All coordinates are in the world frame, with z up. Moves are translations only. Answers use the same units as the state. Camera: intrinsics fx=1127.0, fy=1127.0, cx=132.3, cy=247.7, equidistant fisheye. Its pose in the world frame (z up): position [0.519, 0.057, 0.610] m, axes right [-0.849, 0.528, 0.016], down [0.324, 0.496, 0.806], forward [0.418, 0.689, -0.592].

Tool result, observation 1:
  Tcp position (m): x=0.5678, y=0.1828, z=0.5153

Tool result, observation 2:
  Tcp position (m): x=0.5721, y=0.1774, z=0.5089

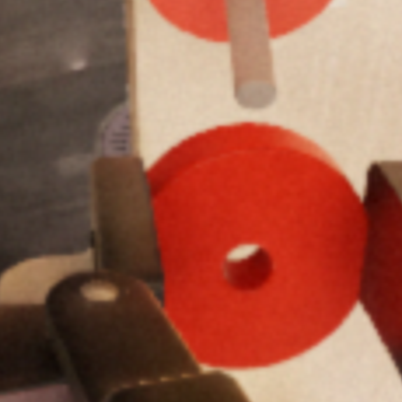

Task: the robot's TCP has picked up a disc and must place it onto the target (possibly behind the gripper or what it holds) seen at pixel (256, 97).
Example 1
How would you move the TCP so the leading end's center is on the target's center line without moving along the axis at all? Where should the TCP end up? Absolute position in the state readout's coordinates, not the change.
x=0.5644, y=0.1716, z=0.5089
